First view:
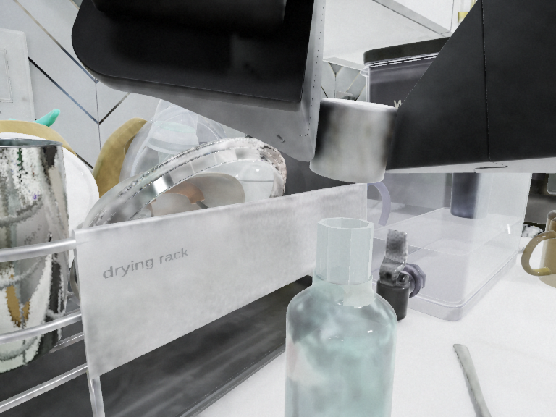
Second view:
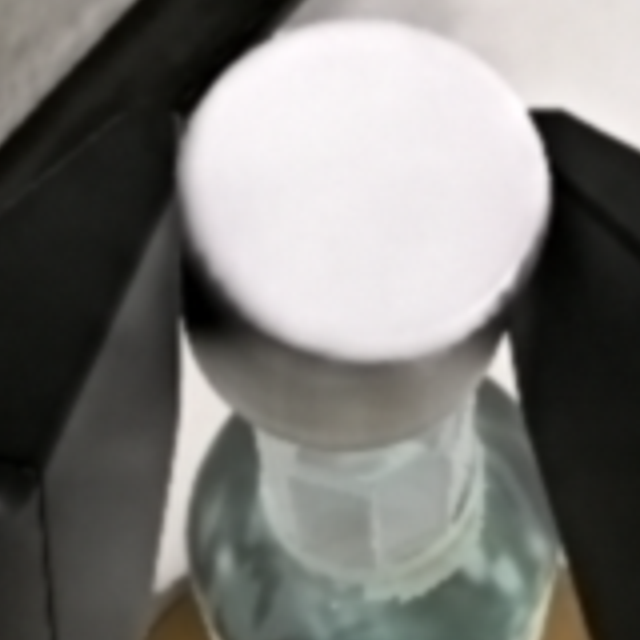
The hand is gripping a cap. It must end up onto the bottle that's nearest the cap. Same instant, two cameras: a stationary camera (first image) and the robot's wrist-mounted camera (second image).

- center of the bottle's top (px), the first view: (345, 222)
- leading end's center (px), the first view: (345, 172)
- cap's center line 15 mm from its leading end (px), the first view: (354, 123)
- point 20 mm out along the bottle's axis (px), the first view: (349, 160)
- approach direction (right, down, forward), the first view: [-0.02, 0.98, 0.18]
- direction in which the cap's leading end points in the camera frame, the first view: [-0.11, 0.93, 0.35]
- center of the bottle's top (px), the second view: (362, 394)
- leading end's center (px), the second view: (343, 297)
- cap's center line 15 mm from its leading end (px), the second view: (358, 216)
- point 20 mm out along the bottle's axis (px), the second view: (351, 270)
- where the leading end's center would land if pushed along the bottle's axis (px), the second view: (352, 394)
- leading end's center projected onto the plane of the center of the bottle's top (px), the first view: (343, 222)
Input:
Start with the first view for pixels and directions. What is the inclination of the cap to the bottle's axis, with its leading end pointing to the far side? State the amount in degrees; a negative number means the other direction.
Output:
9
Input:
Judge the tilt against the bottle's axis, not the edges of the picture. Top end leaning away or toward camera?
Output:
toward
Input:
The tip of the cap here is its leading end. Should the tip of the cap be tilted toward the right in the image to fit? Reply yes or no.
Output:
yes
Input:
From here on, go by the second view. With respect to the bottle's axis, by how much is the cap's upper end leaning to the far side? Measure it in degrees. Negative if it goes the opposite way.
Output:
-10
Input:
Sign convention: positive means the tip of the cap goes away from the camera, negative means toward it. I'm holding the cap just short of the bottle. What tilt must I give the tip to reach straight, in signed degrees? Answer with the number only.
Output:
-10
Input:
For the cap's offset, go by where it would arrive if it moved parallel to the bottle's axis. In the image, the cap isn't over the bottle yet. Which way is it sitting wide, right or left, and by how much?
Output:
Left, 0.8 mm
